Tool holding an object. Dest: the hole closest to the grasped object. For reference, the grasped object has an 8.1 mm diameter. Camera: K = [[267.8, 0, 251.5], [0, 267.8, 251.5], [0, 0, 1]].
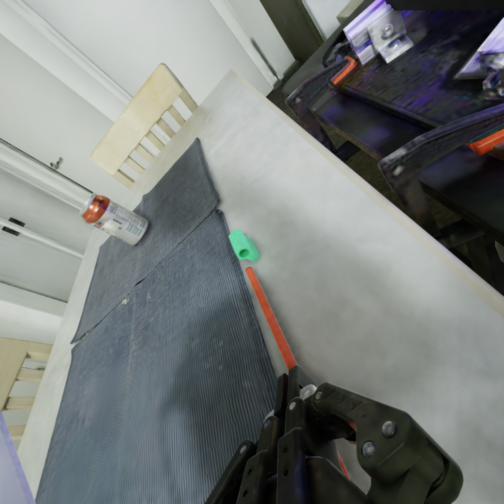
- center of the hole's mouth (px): (244, 253)
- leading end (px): (248, 269)
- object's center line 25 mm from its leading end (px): (256, 285)
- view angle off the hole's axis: 41°
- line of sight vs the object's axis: 45°
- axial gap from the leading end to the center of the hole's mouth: 21 mm
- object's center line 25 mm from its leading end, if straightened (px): (256, 285)
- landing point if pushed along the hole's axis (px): (243, 257)

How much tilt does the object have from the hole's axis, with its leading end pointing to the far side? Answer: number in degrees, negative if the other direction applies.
0

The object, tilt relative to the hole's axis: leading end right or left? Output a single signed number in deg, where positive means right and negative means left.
0

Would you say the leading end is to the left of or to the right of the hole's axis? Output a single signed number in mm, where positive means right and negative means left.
-2

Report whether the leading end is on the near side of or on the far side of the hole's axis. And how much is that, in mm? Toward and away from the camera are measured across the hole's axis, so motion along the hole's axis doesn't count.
5 mm to the far side

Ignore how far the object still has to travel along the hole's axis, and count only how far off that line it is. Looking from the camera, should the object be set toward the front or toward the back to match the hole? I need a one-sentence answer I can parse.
It should be set toward the front.
